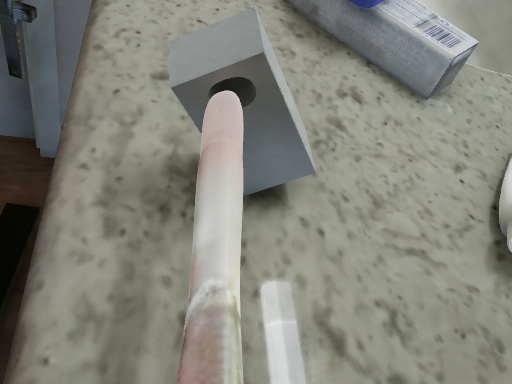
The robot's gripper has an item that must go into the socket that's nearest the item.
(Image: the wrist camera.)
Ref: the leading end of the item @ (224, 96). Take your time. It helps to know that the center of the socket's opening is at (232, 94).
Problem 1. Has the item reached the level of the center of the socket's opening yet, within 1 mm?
yes
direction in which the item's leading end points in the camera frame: [-0.01, -0.72, 0.69]
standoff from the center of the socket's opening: 0.7 mm
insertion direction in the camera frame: [-0.11, -0.77, 0.63]
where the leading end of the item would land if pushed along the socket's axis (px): (224, 95)
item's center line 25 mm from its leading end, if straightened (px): (230, 154)
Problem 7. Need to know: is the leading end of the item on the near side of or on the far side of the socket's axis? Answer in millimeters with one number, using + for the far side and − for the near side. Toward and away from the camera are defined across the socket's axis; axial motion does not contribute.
0.0
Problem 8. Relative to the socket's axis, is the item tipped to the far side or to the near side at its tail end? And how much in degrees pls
4.7° to the near side
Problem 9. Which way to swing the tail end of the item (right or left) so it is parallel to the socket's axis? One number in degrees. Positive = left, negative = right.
-5.3
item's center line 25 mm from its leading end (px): (221, 150)
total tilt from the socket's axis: 7.1°
